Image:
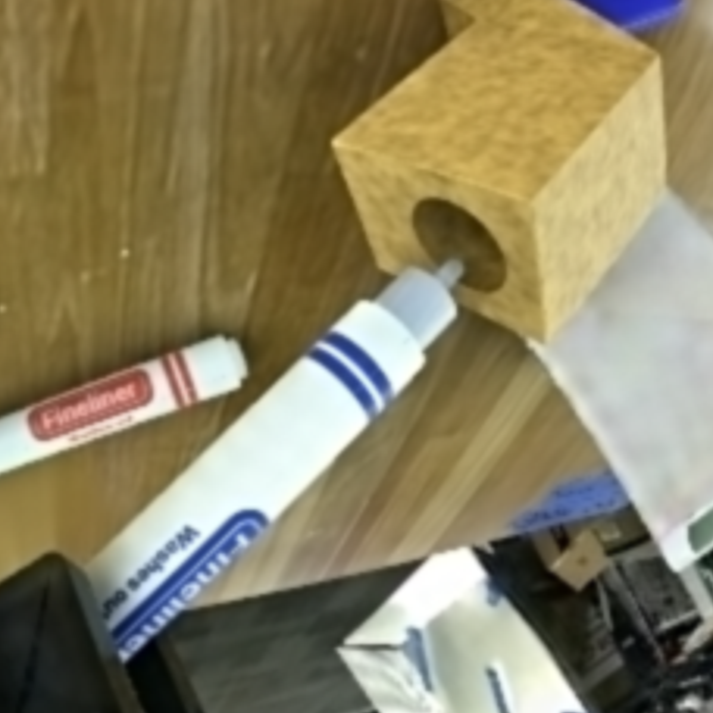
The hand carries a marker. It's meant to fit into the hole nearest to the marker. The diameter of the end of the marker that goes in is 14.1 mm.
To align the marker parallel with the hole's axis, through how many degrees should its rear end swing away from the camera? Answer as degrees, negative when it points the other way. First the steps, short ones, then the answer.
If it were straight, the marker would be seen about 58° from end-on
It's seen about 62° from end-on
Its rear end leans 62 - 58 = 4° away from the camera, so its leading end points toward the camera
Answer: -4

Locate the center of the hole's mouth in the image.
(458, 246)

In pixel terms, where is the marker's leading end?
(459, 262)

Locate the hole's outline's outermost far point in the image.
(438, 267)

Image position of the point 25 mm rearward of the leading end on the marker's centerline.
(360, 365)

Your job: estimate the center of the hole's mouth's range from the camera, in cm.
12.0 cm

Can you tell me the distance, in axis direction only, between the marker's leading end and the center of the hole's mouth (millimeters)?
2.1

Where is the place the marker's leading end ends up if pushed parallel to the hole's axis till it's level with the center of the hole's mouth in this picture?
(467, 255)

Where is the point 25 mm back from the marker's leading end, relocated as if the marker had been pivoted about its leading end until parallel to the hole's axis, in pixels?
(363, 363)
